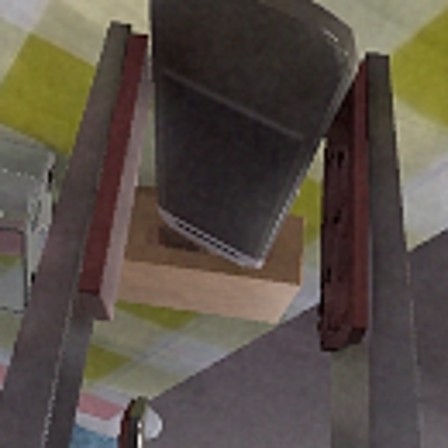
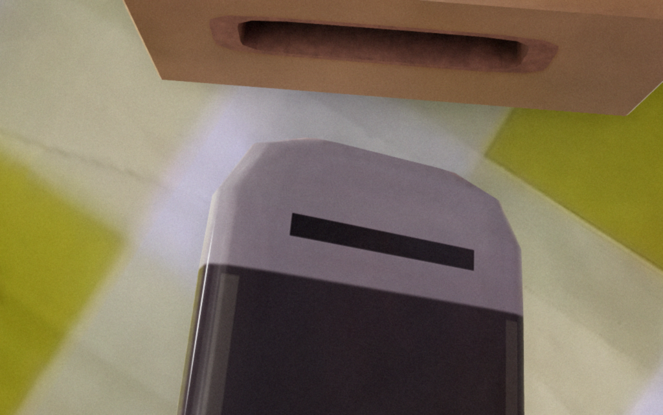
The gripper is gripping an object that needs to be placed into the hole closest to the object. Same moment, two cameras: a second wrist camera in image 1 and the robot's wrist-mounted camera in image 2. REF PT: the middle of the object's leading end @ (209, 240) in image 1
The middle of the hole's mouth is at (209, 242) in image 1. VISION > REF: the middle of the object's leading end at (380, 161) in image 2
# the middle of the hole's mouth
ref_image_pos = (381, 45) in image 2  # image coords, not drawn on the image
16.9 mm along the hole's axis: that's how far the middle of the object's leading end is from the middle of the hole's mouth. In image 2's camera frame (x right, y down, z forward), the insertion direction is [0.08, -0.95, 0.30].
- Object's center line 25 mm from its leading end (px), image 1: (215, 211)
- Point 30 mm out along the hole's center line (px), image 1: (215, 208)
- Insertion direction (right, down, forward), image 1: [-0.03, 0.50, 0.87]
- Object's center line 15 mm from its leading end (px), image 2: (370, 303)
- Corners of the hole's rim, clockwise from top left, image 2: (235, 17), (534, 40), (516, 71), (242, 50)
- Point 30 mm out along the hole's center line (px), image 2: (366, 293)
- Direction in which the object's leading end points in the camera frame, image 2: [0.09, -0.94, 0.32]
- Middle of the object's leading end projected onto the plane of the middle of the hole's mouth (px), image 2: (388, 21)
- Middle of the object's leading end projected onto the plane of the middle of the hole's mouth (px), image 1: (207, 257)
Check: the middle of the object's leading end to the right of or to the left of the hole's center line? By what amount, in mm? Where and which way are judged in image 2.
0.6 mm right
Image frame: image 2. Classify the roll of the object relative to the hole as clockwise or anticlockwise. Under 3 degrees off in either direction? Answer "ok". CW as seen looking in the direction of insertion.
Clockwise
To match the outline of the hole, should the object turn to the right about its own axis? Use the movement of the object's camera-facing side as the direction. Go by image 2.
No
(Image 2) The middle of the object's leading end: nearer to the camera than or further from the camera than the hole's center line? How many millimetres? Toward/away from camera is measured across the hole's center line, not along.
5.0 mm nearer
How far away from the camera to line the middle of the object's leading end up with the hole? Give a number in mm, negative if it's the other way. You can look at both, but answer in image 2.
5.0
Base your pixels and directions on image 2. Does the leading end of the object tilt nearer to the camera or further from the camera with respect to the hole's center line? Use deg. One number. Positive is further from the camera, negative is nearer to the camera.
1
